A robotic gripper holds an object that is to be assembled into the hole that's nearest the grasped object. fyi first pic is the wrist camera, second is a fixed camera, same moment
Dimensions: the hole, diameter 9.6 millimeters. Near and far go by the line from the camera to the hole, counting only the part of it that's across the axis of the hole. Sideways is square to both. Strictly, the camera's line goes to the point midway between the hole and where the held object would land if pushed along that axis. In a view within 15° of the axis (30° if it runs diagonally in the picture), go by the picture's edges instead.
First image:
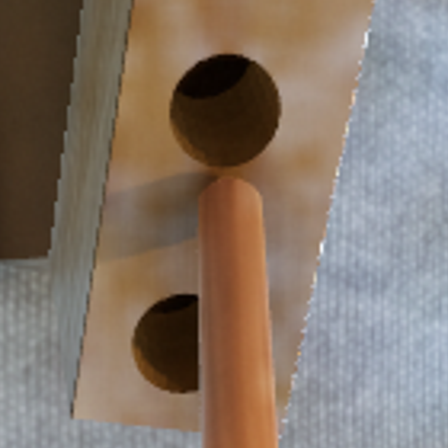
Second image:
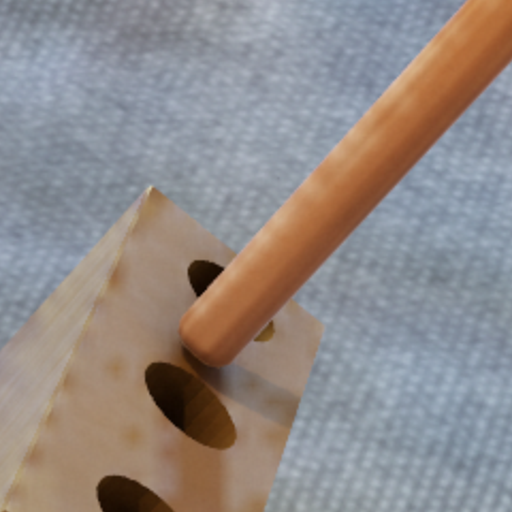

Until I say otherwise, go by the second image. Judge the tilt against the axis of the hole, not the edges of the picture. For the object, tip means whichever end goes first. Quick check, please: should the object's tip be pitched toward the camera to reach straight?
No

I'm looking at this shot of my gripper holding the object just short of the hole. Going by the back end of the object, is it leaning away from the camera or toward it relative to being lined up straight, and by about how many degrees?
Away from the camera, 16°

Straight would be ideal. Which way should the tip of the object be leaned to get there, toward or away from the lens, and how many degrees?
Away from the lens, 16°

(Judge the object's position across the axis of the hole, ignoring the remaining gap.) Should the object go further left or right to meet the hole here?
right

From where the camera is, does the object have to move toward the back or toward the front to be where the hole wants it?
front

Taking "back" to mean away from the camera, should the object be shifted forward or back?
forward
